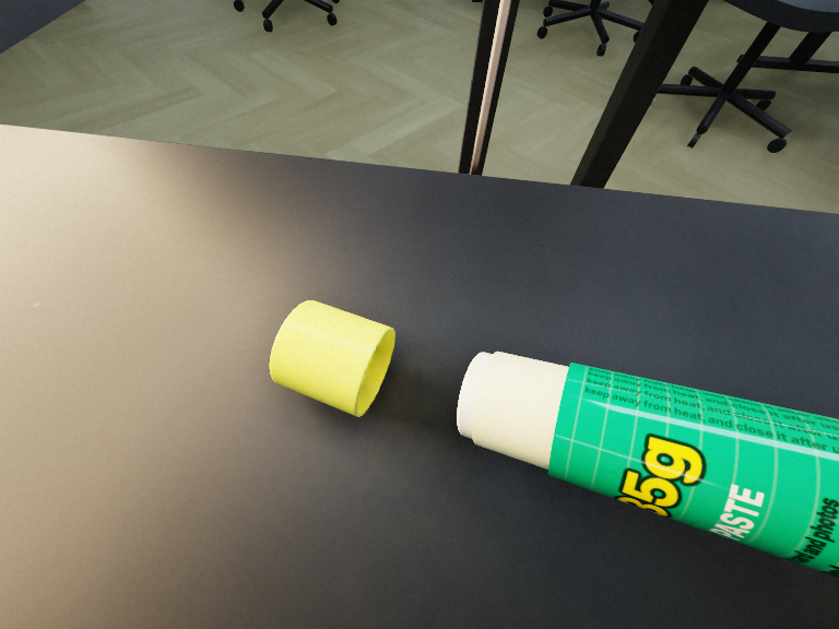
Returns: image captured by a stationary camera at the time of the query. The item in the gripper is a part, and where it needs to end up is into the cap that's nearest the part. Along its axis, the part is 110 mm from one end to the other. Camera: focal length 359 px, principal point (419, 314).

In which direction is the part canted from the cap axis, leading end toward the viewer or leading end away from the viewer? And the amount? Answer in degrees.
18.6° away
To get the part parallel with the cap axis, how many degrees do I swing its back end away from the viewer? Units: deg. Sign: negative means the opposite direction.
18.6
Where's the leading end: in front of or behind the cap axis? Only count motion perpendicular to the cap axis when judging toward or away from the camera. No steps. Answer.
in front
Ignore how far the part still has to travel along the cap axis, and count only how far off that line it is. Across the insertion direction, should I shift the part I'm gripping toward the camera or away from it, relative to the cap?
I should shift it away from the camera.
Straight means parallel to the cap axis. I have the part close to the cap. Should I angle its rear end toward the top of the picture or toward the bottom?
Bottom
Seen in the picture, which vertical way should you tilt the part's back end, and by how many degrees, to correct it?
Down, 4.3°
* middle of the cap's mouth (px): (377, 371)
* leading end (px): (472, 392)
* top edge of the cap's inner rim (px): (392, 331)
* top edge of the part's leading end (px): (482, 352)
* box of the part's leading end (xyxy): [455, 351, 486, 434]
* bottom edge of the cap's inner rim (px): (360, 413)
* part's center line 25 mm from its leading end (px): (562, 417)
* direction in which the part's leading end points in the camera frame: [-0.88, -0.17, 0.45]
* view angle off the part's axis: 74.2°
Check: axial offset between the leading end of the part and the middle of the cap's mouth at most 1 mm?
no
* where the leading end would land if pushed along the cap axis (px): (377, 357)
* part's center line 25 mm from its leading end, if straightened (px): (556, 424)
